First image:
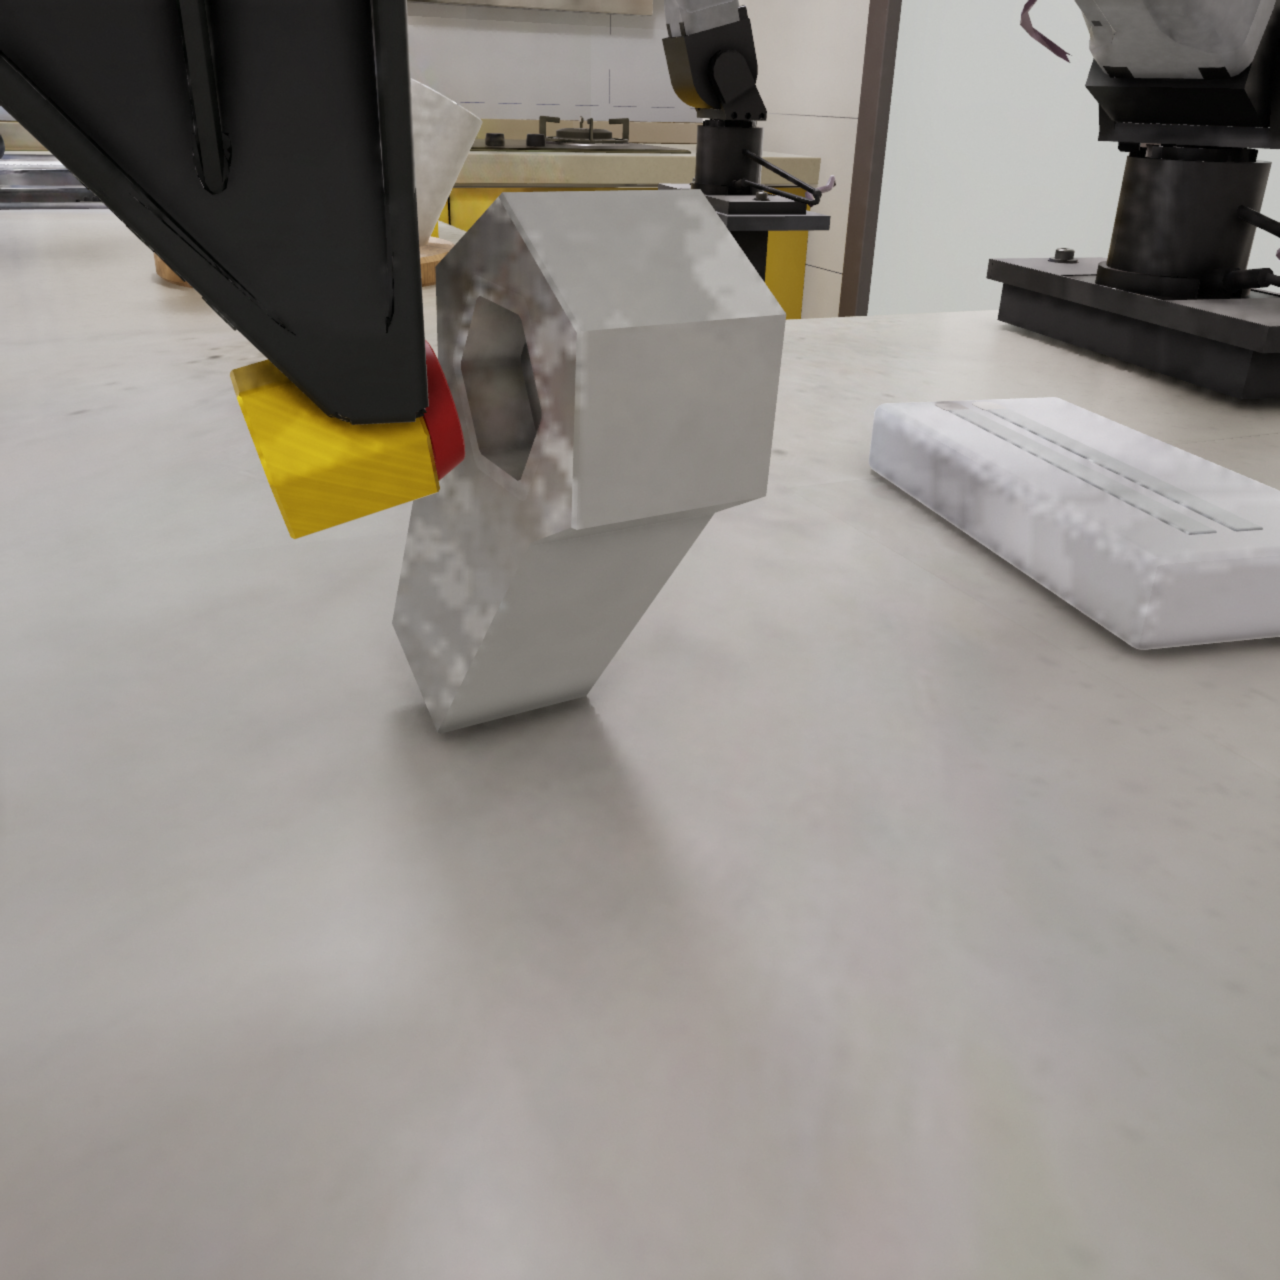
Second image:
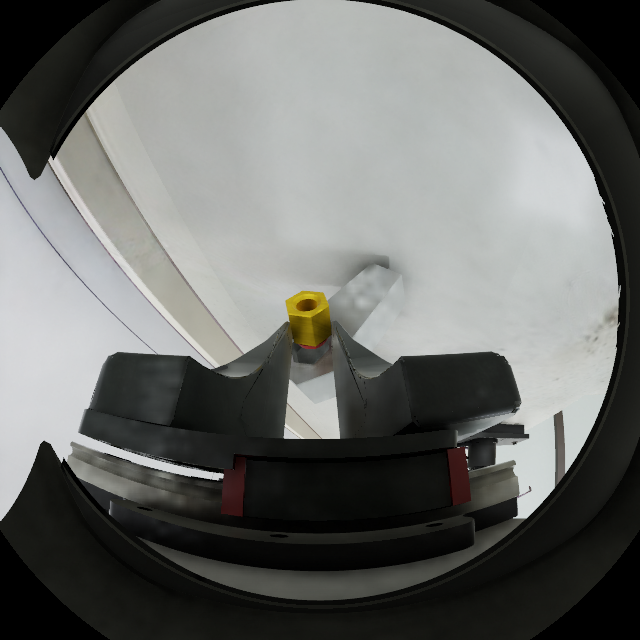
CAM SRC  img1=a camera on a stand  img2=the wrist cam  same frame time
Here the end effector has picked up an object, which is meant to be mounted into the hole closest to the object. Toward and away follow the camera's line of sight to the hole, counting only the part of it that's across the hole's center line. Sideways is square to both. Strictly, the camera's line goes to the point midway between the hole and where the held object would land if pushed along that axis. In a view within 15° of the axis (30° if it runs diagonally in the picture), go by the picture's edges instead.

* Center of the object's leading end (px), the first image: x=444, y=399
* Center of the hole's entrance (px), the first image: x=498, y=388
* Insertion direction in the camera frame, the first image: [0.85, -0.20, 0.48]
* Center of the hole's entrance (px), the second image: x=309, y=346
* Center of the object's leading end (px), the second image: x=312, y=338
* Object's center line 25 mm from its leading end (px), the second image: x=306, y=305
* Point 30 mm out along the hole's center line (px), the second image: x=289, y=317
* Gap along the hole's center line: 7 mm
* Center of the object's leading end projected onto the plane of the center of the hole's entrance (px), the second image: x=315, y=344
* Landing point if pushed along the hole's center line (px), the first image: x=487, y=394
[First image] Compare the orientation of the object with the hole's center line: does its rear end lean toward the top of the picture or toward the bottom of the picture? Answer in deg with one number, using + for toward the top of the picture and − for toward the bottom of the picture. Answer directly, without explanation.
-11
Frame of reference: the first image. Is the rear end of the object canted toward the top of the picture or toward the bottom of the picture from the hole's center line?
Down
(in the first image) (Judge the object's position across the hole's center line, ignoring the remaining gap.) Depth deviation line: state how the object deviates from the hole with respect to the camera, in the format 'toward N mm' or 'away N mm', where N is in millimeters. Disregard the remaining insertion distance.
away 4 mm
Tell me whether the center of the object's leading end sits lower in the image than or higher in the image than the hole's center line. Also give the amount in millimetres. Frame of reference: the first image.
Lower, 1 mm
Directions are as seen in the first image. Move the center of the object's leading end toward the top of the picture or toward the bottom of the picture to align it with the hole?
Up
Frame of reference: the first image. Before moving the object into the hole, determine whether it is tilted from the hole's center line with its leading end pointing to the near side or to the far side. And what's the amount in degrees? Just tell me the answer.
Near side, 14°
